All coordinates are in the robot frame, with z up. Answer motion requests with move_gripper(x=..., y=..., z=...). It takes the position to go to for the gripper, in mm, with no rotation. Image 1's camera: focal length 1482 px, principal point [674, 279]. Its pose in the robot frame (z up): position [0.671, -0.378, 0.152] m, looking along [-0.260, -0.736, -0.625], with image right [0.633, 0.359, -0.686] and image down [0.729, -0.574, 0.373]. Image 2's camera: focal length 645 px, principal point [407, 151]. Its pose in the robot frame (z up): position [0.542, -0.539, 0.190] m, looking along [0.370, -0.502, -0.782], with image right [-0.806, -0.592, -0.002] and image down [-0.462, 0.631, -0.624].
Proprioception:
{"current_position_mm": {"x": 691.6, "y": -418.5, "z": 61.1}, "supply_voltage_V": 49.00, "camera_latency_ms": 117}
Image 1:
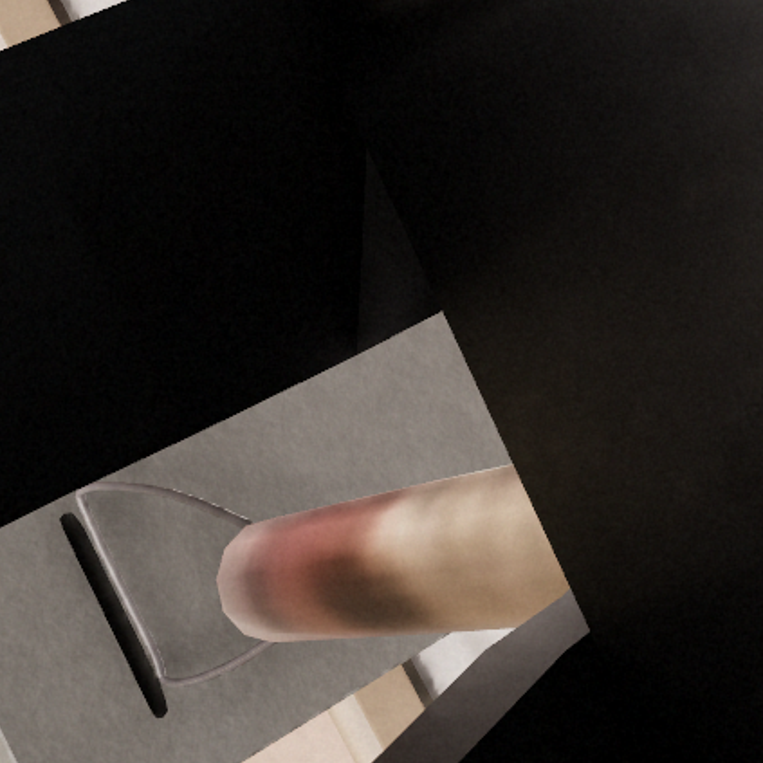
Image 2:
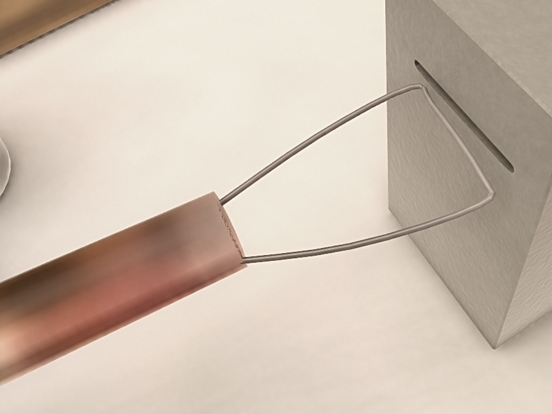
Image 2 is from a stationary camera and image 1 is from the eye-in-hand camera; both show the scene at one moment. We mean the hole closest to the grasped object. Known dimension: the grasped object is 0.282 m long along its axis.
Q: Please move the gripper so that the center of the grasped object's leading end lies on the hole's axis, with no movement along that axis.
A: move_gripper(x=694.7, y=-419.7, z=62.8)
